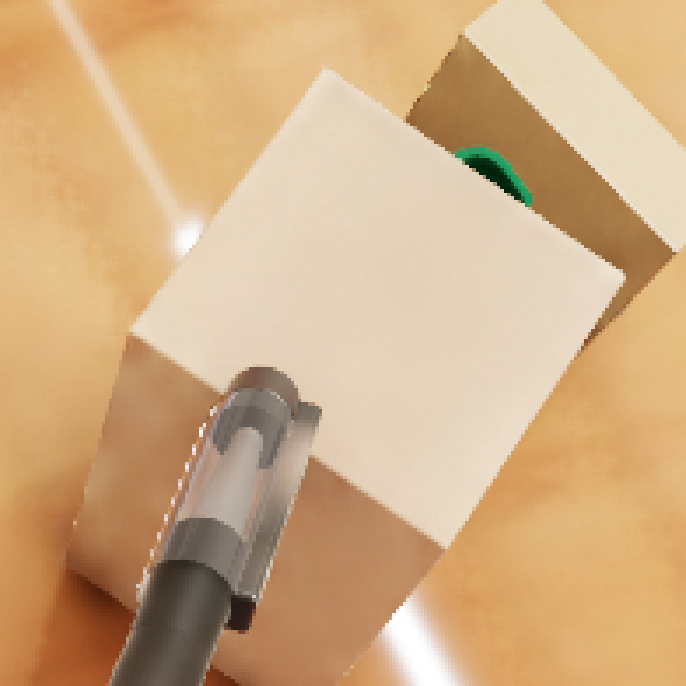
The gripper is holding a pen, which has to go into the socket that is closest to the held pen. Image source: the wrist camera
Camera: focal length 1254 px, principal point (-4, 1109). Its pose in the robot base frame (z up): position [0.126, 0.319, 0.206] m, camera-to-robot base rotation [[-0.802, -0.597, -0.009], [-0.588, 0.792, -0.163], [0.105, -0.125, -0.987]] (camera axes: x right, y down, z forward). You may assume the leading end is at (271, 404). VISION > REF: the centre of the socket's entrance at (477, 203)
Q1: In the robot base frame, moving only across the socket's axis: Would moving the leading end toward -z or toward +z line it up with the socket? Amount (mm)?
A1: -z, 7.5 mm
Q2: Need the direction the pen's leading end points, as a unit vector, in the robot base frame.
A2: [0.25, -0.93, -0.26]
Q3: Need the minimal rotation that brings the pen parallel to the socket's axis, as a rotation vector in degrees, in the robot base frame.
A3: [5, 5, -14]
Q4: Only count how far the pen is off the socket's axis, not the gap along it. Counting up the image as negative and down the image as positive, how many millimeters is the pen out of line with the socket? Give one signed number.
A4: -7.3 mm
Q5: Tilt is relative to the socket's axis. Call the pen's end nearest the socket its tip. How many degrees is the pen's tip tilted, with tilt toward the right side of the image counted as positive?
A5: -12°
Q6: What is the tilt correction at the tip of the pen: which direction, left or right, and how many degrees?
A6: Right, 12°
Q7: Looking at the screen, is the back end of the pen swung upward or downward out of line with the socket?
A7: downward
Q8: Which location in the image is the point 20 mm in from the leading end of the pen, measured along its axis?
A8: (235, 499)
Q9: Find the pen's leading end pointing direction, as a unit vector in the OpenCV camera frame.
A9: [0.32, -0.86, 0.40]
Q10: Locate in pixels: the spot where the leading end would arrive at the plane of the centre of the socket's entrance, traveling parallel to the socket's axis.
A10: (507, 159)
